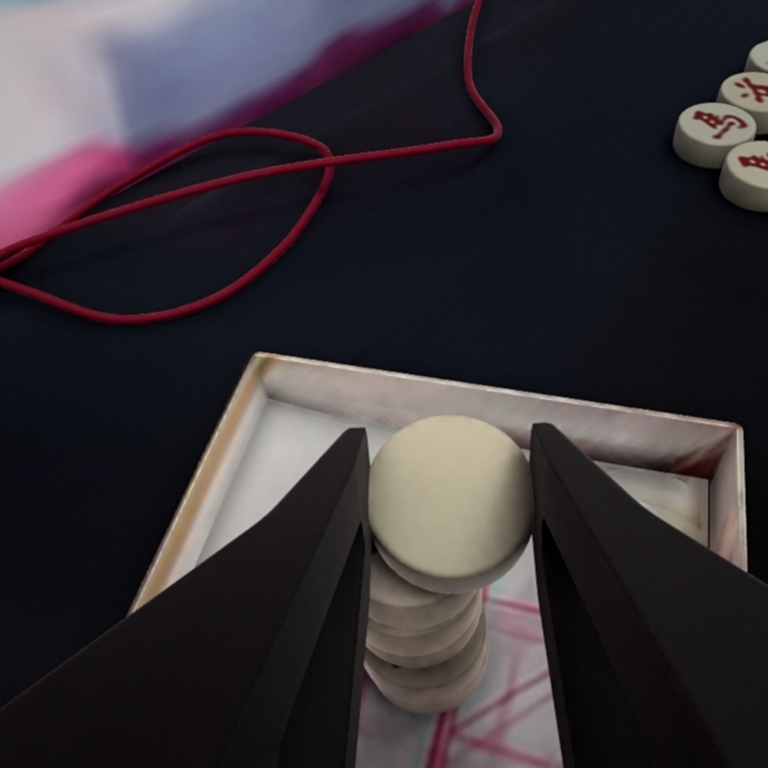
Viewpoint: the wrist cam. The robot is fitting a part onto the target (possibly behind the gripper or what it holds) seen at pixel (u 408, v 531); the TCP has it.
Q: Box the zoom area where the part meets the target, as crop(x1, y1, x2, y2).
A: crop(230, 300, 670, 740)
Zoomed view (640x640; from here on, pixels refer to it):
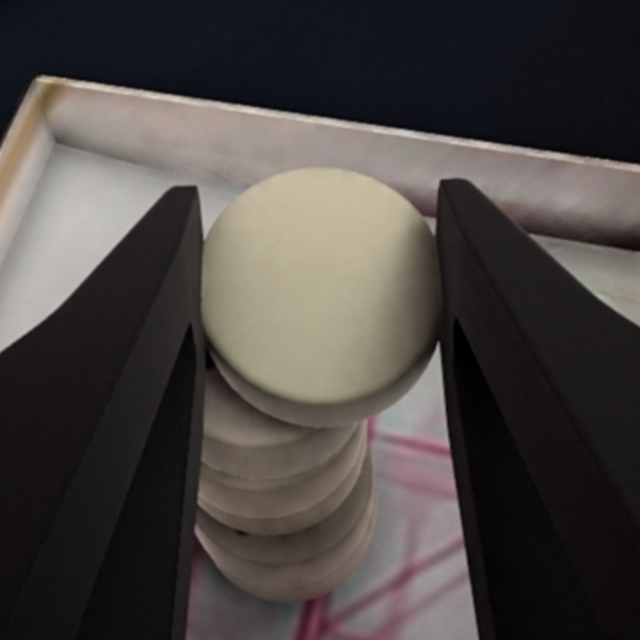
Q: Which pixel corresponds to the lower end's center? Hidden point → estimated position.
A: [320, 311]
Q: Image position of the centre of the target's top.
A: [259, 337]
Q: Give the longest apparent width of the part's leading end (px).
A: 236 px
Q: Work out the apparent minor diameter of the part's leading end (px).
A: 224 px
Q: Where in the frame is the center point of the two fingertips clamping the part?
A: [318, 229]
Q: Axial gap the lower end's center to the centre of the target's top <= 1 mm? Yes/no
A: no
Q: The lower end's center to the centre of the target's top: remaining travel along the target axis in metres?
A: 0.0060 m
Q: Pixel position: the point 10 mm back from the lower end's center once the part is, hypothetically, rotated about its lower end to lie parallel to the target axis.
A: [319, 264]
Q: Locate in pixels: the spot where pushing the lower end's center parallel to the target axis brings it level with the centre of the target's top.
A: [321, 336]
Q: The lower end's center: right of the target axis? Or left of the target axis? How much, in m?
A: right, 0.0072 m
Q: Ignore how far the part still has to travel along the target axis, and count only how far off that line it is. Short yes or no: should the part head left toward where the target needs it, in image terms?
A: Yes
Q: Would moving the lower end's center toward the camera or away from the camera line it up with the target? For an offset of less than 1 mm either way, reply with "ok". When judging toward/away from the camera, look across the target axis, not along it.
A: ok
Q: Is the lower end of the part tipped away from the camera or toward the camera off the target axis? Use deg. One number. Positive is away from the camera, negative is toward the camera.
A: 10
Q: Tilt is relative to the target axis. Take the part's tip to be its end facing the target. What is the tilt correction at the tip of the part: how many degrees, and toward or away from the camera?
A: 10° toward the camera
